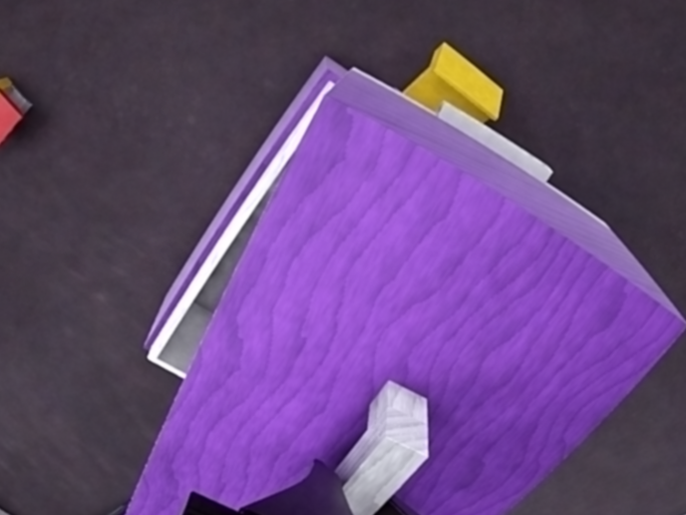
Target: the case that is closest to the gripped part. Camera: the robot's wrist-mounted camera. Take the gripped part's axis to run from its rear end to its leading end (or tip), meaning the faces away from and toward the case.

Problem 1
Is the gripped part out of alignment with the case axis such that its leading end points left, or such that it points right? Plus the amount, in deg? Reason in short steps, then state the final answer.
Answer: Leading end at [366, 331]
50 mm back along its center line: [356, 409]
If it were straight, that would be at [377, 415]
The difference has a component of 20.5 px left
At about 3.03 px/mm, that's 20.5 / 3.03 = 6.8 mm
Its rear end leans asin(6.8 / 50) = 8° that way, so its leading end points right
Answer: right, 8°

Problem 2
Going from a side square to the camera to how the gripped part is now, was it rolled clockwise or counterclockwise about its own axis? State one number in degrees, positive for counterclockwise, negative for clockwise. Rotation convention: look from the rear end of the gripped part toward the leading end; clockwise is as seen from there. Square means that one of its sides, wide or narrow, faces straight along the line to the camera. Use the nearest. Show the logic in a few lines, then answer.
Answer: Across its leading end, its midline runs from [247, 269] to [475, 388]
Square to the camera, that would run from [236, 315] to [497, 347]
So it's rolled about 23° clockwise
Answer: -23

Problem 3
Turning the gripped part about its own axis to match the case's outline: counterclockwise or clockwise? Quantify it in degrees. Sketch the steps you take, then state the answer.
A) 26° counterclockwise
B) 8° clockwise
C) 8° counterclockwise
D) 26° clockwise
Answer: Across its leading end, its midline runs from [247, 269] to [475, 388]
Matched to the case, that would run from [256, 255] to [464, 399]
So it's rolled about 8° counterclockwise
Answer: B

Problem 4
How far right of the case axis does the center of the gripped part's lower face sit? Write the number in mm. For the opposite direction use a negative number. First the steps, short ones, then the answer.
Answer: Leading end at [366, 331], case at [313, 292]
Gap along the axis ≈ 44.0 mm
Pushed straight on, it lands at [360, 279]
Its miss has a component of 46.9 px right
Scale that way ≈ 2.12 px/mm
Offset = 46.9 / 2.12 = 22.1 mm
Answer: 22.1

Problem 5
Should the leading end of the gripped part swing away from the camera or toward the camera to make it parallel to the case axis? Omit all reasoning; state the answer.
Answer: toward

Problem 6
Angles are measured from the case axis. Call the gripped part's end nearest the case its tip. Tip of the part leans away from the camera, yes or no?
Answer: Yes

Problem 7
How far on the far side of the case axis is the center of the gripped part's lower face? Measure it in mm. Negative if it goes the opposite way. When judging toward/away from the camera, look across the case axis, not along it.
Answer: -5.7

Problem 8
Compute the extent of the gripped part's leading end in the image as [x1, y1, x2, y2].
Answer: [175, 53, 612, 509]

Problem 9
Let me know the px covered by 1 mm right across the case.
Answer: 2.1

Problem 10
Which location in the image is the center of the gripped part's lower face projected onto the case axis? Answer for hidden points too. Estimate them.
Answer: [313, 346]
